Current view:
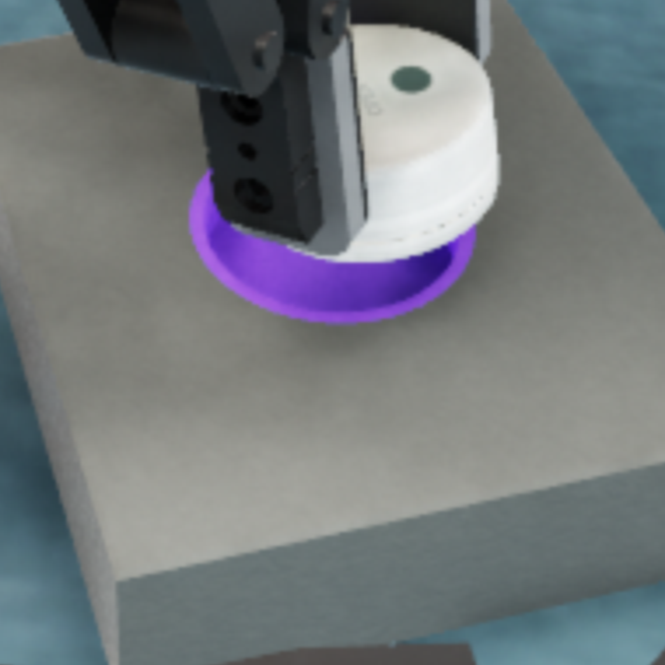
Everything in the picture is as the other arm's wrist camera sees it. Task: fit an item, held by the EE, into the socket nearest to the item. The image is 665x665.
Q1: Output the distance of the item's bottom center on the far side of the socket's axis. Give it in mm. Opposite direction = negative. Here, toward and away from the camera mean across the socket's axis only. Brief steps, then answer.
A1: Bottom at [370, 182], socket at [331, 219]
Gap along the axis ≈ 13.7 mm
Pushed straight in, it lands at [365, 243]
Its miss has a component of 21.5 px toward the camera
Scale that way ≈ 4.18 px/mm
Offset = 21.5 / 4.18 = 5.1 mm
Answer: -5.1
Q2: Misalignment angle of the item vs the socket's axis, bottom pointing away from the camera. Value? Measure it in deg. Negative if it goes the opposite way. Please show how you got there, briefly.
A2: If it were straight, the item would be seen about 48° from end-on
It's seen about 52° from end-on
Its top leans 52 - 48 = 4° away from the camera, so its bottom points toward the camera
Answer: -4
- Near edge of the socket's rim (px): [323, 311]
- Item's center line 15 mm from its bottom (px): [361, 106]
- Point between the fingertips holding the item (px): [359, 114]
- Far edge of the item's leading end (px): [375, 108]
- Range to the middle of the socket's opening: 33.9 cm
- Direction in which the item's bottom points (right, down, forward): [0.16, 0.84, 0.52]
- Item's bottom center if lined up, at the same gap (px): [335, 158]
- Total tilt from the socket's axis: 10 degrees
